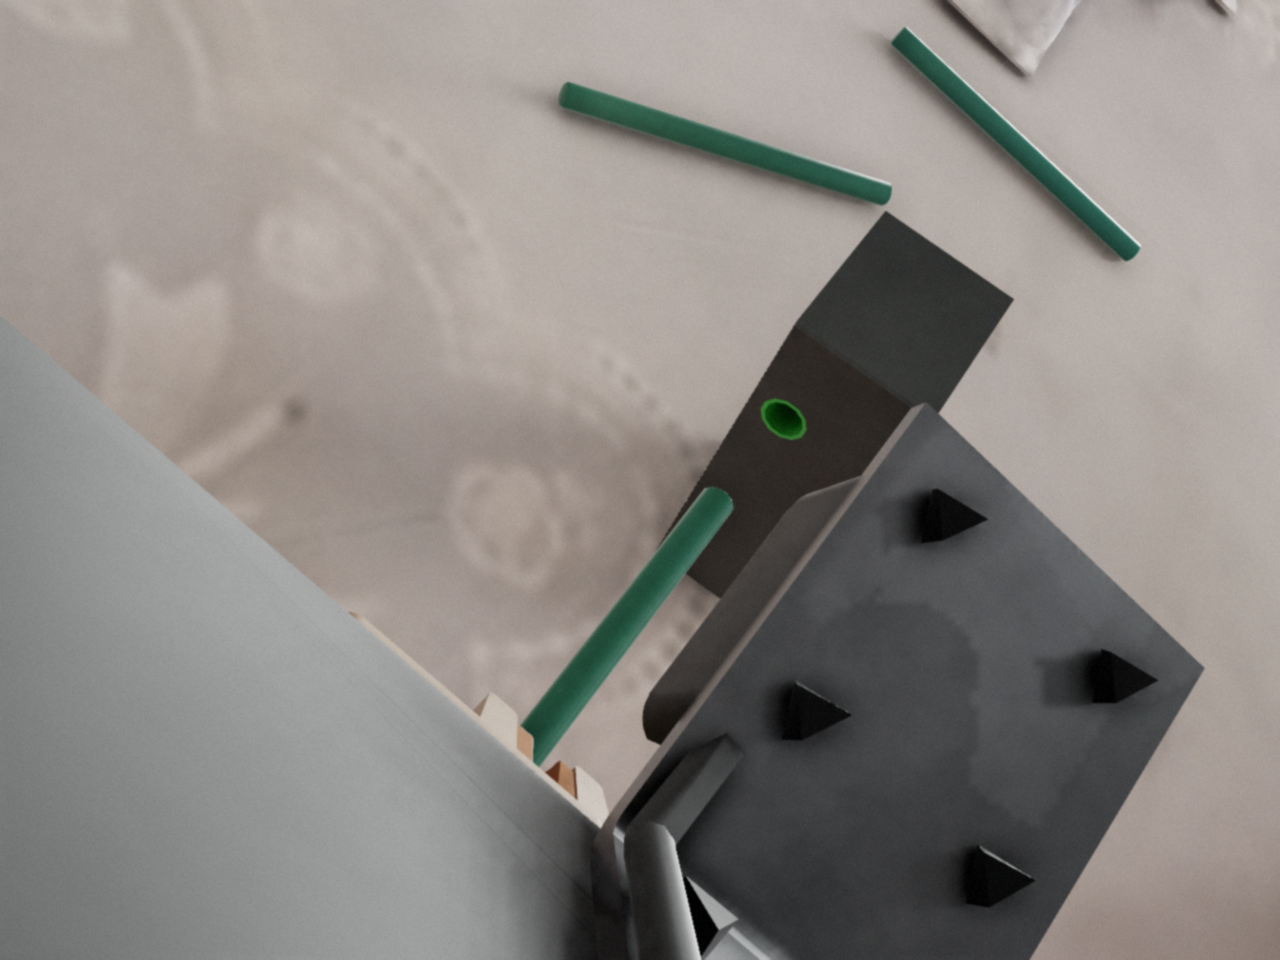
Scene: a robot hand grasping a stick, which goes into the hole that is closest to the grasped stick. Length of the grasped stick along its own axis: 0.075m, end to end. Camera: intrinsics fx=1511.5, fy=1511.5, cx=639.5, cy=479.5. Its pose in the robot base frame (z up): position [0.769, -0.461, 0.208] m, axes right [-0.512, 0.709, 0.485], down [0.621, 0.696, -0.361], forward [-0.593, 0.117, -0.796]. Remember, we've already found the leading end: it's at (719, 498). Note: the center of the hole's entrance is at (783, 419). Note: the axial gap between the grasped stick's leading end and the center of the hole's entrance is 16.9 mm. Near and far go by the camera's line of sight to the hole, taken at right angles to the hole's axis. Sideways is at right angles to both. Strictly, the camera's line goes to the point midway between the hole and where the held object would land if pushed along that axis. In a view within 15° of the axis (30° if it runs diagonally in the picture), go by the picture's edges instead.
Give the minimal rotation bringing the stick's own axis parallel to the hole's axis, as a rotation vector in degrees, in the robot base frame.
[0, -1, 0]

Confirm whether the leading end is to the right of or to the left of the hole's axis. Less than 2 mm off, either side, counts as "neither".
neither

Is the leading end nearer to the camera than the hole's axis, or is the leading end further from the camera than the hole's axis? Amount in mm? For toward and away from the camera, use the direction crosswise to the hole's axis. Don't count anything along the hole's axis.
further, 2.4 mm

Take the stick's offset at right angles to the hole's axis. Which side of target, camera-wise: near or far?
Far.

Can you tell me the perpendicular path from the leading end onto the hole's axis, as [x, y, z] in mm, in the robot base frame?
[0.0, -0.1, 2.4]

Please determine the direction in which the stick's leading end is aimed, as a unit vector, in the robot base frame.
[-1.00, 0.00, 0.01]

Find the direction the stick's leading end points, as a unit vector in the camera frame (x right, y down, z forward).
[0.52, -0.63, 0.58]

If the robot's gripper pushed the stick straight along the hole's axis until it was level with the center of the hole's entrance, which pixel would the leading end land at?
(774, 426)

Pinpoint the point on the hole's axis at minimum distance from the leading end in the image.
(727, 492)

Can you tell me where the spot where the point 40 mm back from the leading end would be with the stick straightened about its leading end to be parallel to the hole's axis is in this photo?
(563, 702)
